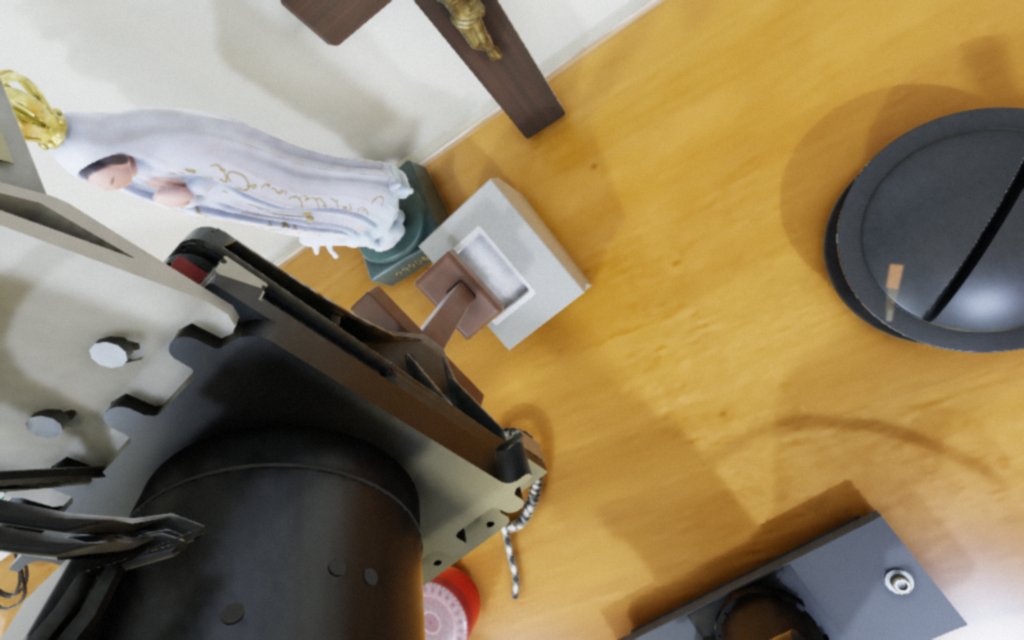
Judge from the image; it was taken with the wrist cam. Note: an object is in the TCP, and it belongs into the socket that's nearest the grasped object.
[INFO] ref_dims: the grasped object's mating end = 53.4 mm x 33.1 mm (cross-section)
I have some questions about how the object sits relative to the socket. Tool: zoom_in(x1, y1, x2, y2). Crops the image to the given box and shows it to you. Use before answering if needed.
zoom_in(400, 190, 590, 380)
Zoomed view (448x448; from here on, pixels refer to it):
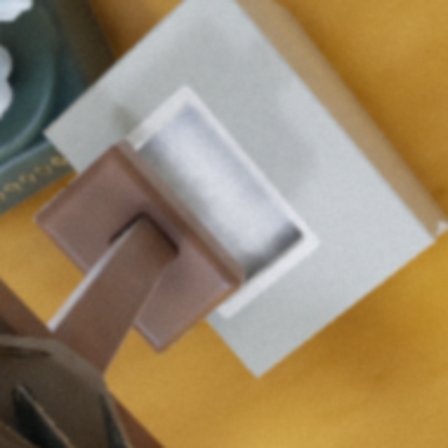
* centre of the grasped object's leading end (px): (145, 241)
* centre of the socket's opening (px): (206, 205)
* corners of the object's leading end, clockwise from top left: (42, 209), (123, 135), (248, 273), (166, 342)
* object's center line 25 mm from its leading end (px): (128, 263)
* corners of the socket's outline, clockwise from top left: (107, 171), (188, 98), (307, 238), (223, 306)
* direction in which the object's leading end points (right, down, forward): [0.09, -0.29, 0.95]
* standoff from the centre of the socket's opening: 25.8 mm
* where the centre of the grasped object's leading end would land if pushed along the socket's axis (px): (168, 221)
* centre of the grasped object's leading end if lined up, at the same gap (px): (186, 223)
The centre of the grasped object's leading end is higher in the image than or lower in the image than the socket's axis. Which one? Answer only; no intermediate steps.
lower
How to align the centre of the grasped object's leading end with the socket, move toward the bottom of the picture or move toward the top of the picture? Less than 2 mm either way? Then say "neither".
up
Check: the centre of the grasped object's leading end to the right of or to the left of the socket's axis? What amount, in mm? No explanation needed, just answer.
left, 12.3 mm
